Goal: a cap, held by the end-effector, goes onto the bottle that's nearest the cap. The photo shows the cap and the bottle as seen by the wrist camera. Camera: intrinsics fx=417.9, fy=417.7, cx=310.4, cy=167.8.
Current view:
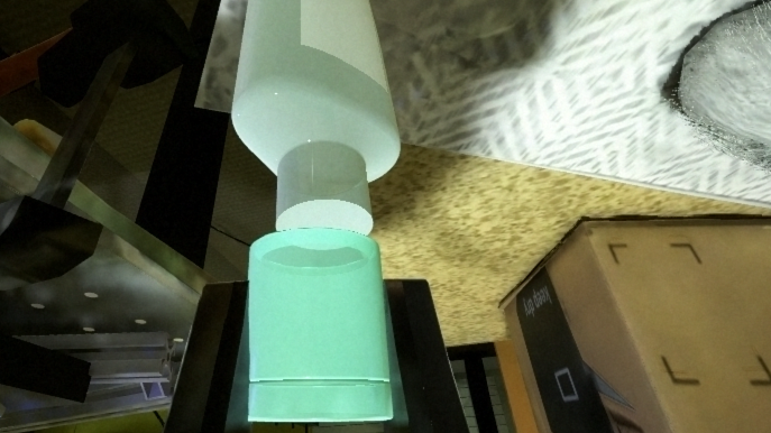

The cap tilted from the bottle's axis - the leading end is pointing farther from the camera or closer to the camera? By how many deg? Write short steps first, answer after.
If it were straight, the cap would be seen about 62° from end-on
It's seen about 72° from end-on
Its back end leans 72 - 62 = 10° farther from the camera, so its leading end points closer to the camera
So: Closer, 10°
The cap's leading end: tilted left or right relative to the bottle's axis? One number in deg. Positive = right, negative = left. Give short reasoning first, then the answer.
Leading end at (314, 249)
20 mm back along its center line: (316, 377)
If it were straight, that would be at (317, 373)
The difference has a component of 2.1 px left
At about 6.74 px/mm, that's 2.1 / 6.74 = 0.3 mm
Its back end leans asin(0.3 / 20) = 1° that way, so its leading end points right
So: 1
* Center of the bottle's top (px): (324, 226)
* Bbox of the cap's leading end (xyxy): [249, 226, 379, 267]
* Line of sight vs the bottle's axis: 59°
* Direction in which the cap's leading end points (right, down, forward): [-0.01, -0.87, 0.49]
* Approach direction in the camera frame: [-0.02, -0.78, 0.63]
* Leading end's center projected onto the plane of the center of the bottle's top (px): (314, 228)
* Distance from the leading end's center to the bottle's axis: 1.9 mm
